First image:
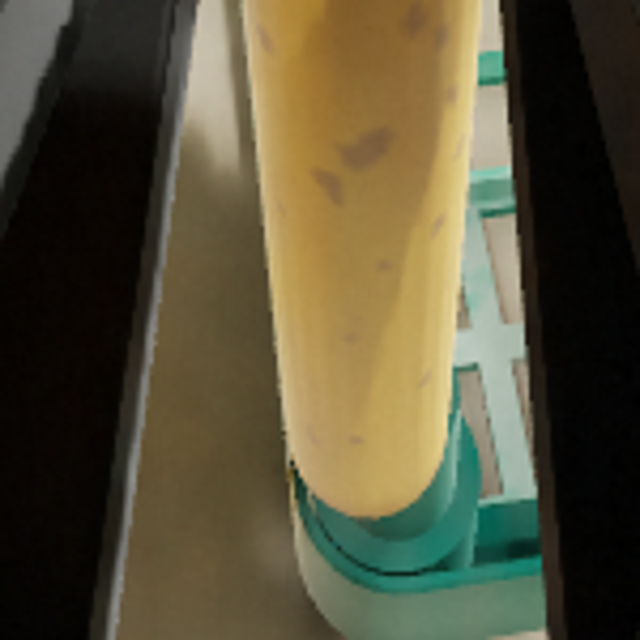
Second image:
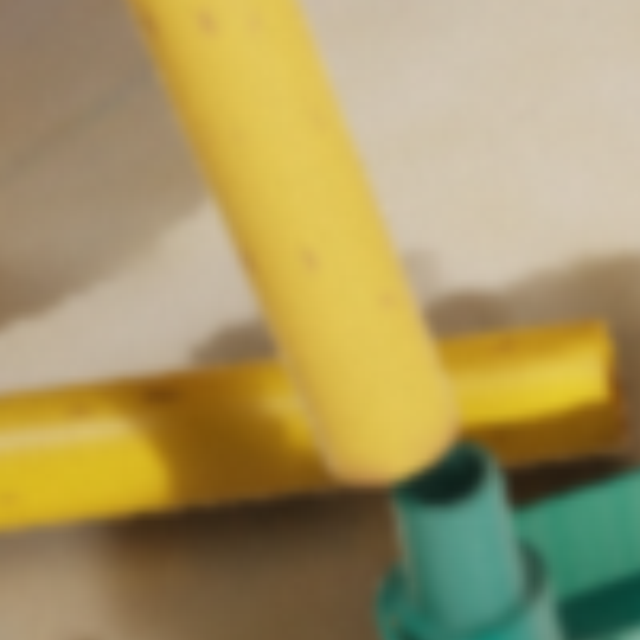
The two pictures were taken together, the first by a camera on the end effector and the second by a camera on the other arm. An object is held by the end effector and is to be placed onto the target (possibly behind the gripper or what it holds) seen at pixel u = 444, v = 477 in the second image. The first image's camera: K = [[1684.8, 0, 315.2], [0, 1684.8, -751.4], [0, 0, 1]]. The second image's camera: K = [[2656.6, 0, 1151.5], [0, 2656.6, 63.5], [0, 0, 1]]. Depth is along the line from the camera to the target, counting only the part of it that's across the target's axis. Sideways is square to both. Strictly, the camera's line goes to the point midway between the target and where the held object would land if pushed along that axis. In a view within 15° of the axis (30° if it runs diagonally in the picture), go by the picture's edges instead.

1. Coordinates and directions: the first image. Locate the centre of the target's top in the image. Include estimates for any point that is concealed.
[399, 391]

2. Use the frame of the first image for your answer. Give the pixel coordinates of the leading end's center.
[366, 421]

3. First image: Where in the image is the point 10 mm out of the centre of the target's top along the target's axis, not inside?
[401, 353]

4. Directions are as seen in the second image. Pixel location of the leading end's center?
[393, 436]

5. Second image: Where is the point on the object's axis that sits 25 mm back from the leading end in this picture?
[339, 305]

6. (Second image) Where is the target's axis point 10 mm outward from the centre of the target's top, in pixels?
[432, 425]

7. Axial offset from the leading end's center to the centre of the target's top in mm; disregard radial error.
5.9 mm

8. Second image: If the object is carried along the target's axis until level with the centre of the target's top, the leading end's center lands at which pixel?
[400, 467]

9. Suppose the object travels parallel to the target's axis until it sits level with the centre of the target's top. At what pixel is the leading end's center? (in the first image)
[366, 443]

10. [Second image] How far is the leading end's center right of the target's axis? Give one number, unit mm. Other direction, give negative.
-5.6

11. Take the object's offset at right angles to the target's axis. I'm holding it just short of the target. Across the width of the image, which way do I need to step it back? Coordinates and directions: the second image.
To the right.

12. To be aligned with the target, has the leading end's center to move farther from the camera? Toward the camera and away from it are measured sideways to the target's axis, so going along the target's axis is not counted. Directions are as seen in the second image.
no

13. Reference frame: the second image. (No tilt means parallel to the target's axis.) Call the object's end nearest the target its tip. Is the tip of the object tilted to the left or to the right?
The tip is tilted to the right.

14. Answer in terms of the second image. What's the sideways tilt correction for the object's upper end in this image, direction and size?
Right, 7°
